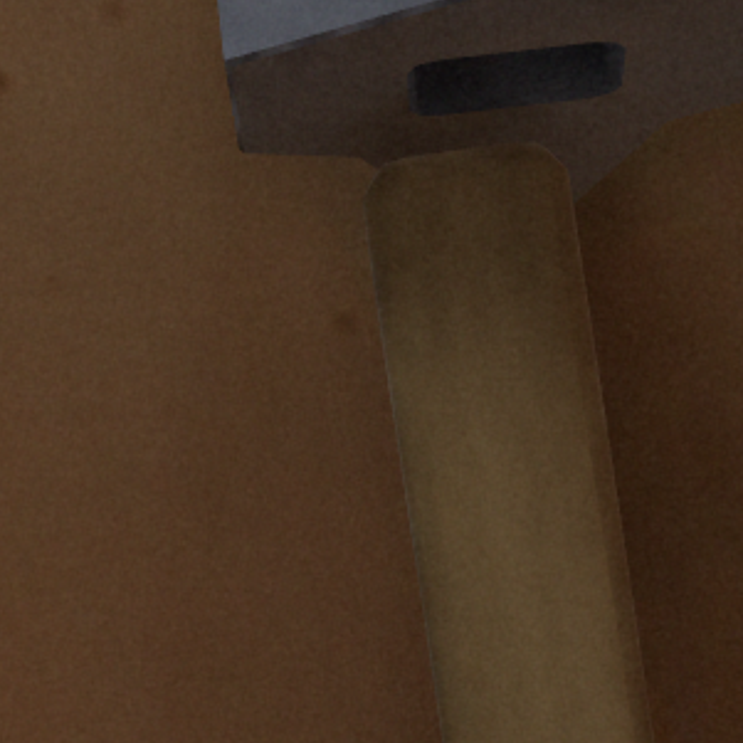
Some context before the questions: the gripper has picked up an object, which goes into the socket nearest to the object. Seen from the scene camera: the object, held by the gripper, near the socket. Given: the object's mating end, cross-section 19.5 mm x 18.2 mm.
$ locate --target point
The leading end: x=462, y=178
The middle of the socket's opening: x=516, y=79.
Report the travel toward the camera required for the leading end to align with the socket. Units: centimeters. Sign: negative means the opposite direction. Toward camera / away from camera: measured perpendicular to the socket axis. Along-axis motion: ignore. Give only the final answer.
0.0
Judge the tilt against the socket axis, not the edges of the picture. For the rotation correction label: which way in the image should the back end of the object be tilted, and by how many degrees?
Left, 2°
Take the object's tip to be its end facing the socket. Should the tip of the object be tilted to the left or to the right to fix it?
The tip should be tilted to the right.
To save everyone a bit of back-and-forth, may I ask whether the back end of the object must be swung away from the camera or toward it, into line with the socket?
Away
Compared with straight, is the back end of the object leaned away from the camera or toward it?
Toward the camera
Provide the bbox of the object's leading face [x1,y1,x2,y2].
[365, 133, 555, 222]
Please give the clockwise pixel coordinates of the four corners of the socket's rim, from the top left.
x=407, y=63, x=627, y=38, x=620, y=94, x=408, y=119
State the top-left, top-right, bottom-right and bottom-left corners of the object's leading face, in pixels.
x=365, y=159, x=555, y=133, x=555, y=197, x=371, y=222
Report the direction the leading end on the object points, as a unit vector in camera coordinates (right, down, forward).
[-0.14, -0.91, 0.39]
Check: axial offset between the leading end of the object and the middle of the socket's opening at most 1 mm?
no
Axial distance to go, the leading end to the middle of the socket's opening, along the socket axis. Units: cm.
0.9 cm
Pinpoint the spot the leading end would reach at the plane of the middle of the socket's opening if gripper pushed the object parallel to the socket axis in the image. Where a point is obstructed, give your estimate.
x=451, y=88
